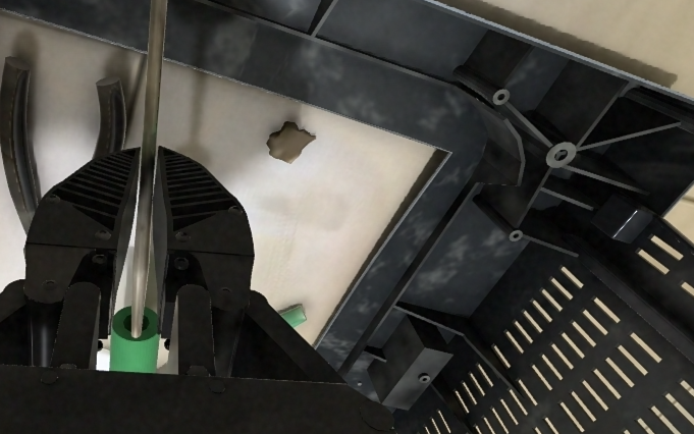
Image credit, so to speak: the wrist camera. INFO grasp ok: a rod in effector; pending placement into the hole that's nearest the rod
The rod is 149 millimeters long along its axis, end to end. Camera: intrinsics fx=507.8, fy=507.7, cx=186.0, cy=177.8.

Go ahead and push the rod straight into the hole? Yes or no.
No. Move the rod 7 mm to the far side. Then slide it straight in.
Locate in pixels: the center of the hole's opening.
[136, 322]
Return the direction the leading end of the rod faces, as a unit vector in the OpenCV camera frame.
[-0.10, 0.87, 0.48]
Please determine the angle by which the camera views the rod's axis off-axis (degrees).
44 deg
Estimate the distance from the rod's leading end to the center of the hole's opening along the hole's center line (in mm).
1 mm
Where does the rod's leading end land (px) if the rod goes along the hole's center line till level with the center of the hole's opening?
[136, 335]
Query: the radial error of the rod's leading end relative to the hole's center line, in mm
7 mm
